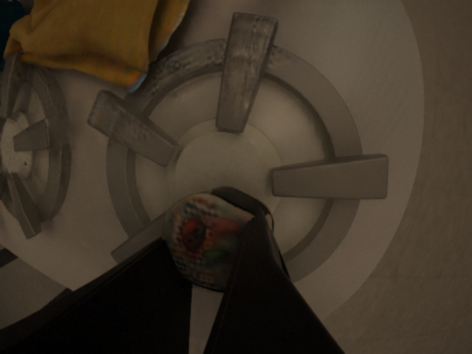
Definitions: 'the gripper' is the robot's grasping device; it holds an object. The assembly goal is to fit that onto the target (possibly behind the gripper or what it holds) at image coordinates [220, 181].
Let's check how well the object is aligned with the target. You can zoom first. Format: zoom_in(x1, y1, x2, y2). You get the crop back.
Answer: zoom_in(70, 60, 340, 330)
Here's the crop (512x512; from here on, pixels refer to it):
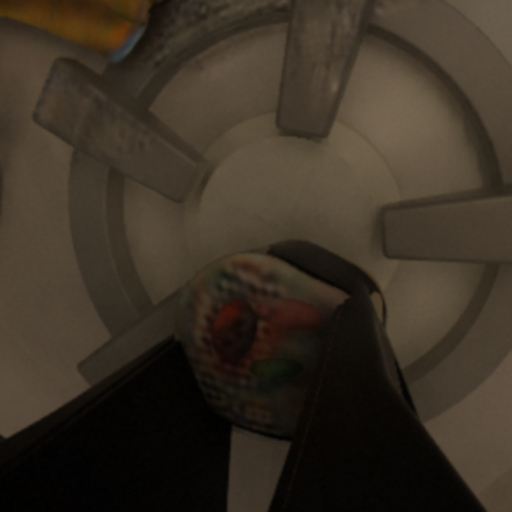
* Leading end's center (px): (308, 317)
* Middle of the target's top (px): (284, 230)
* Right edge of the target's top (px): (379, 233)
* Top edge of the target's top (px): (283, 135)
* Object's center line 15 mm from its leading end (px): (292, 351)
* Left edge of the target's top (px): (197, 227)
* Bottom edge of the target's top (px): (285, 317)
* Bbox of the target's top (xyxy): [197, 136, 378, 317]
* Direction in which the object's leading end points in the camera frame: [0.16, -0.19, 0.97]
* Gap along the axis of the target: 15.5 mm
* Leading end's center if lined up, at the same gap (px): (267, 247)
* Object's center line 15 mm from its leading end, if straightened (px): (294, 351)
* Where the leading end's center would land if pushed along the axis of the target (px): (319, 291)
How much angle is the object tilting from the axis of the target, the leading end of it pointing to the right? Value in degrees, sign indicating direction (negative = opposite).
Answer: 1
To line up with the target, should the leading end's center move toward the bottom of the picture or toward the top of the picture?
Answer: Up
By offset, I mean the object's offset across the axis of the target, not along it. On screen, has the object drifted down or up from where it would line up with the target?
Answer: Down
